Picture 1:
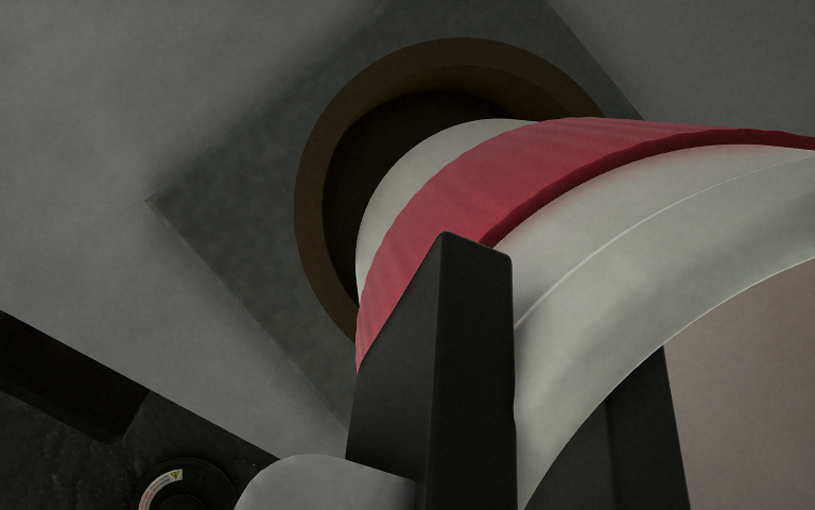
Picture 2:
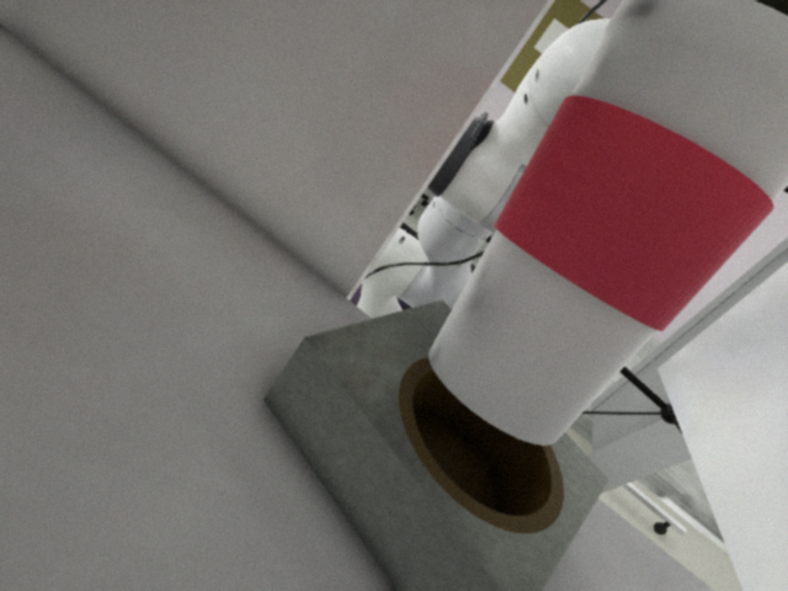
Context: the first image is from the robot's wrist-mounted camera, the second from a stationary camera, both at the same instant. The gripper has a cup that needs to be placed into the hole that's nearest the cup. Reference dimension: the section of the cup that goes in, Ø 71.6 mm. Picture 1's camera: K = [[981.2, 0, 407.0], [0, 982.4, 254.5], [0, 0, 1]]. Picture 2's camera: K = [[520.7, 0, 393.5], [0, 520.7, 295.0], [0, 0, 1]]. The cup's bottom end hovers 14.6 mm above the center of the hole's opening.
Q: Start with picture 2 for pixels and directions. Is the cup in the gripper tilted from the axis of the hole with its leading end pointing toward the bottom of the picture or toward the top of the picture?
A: down
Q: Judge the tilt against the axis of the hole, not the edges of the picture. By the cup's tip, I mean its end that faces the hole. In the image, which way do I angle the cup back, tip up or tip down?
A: Tip up
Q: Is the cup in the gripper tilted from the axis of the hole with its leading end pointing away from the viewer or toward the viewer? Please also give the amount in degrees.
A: 11° toward
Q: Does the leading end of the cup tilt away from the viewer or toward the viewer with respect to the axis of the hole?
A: toward
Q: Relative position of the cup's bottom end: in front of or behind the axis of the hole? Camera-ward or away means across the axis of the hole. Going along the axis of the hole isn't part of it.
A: behind
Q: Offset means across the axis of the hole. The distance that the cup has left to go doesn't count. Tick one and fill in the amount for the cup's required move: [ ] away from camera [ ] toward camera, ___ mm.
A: Toward camera, 7 mm
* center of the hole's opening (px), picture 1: (468,210)
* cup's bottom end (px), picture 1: (493,258)
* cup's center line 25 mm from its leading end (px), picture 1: (519,283)
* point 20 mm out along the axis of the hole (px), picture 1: (487,205)
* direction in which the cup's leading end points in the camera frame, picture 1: [-0.14, -0.22, 0.96]
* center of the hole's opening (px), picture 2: (483,434)
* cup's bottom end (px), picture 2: (492,391)
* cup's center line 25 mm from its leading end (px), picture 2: (523,347)
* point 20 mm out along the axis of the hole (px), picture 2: (512,408)
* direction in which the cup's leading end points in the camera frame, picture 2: [-0.49, 0.82, 0.28]
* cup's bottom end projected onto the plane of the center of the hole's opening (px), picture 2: (473,410)
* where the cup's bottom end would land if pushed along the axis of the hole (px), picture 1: (479,259)
